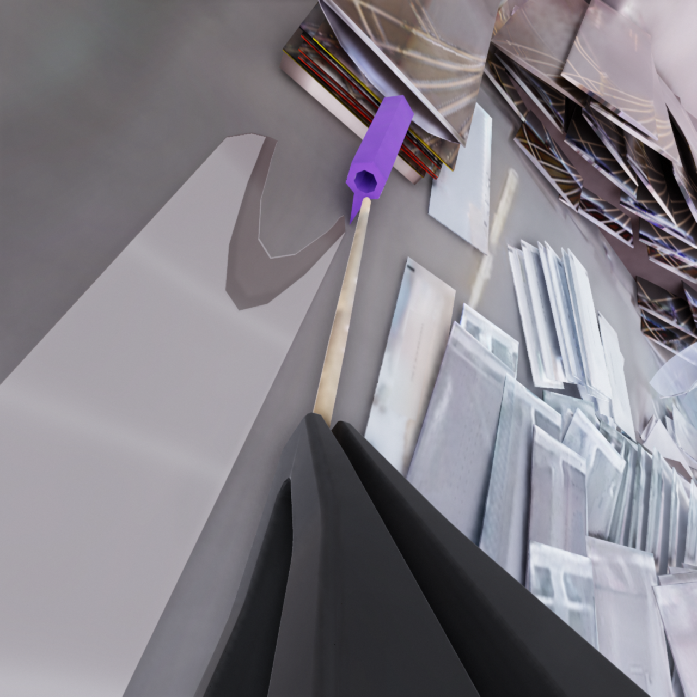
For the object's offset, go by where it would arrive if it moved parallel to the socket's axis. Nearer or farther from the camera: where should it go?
nearer
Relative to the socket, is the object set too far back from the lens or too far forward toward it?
Too far back from the lens, 3.9 mm.
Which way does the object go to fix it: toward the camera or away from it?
Toward the camera, 3.9 mm.
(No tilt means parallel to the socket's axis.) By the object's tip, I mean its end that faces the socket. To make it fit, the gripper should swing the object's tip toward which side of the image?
Right
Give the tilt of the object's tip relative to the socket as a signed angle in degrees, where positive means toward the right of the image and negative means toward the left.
-8°
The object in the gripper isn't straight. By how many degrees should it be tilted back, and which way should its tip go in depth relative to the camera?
3°, tip toward the camera
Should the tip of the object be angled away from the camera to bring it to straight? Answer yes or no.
no
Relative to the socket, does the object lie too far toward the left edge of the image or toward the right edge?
It lies too far toward the right edge.
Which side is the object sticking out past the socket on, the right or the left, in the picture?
right
